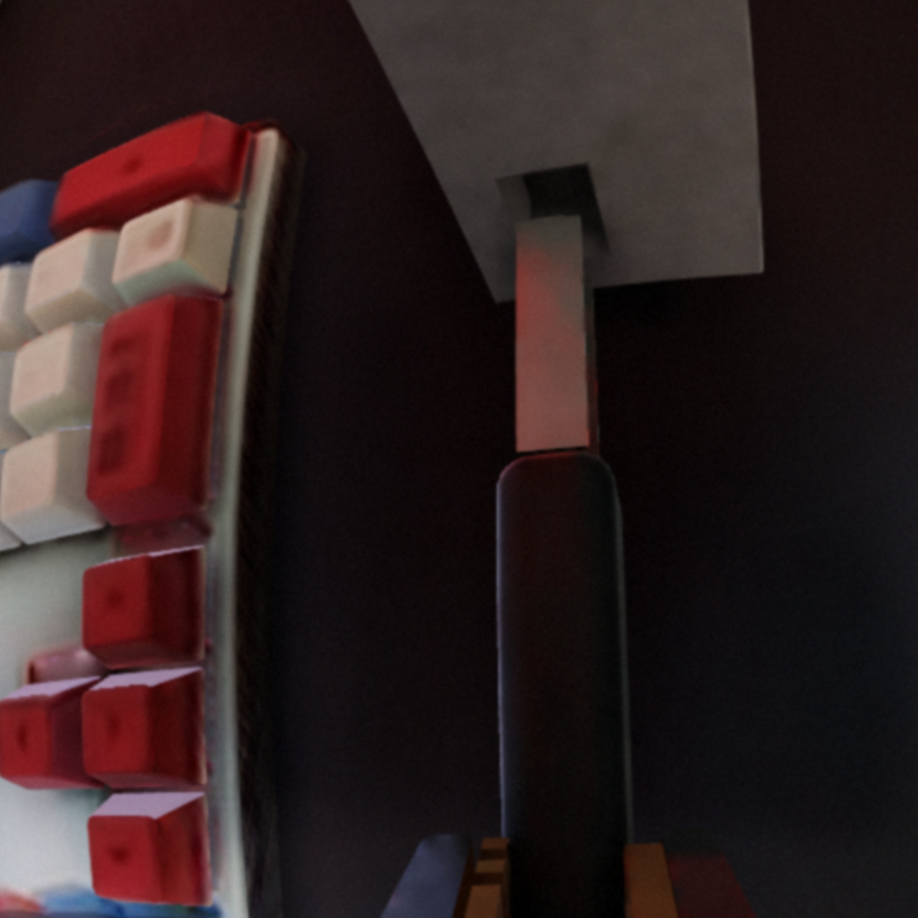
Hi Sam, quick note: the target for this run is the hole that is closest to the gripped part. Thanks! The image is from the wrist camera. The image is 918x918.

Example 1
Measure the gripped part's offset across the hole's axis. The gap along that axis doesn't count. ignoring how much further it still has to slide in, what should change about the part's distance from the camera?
make it closer
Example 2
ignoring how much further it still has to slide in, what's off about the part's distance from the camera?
it's too far
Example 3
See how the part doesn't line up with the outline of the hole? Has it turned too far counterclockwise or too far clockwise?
clockwise
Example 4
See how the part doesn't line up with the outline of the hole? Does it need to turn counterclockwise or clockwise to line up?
counterclockwise
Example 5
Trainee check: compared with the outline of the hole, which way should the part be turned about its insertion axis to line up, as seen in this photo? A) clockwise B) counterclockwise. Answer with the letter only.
B
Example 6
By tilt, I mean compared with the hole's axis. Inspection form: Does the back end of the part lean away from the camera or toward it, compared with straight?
The back end leans 6° away from the camera.
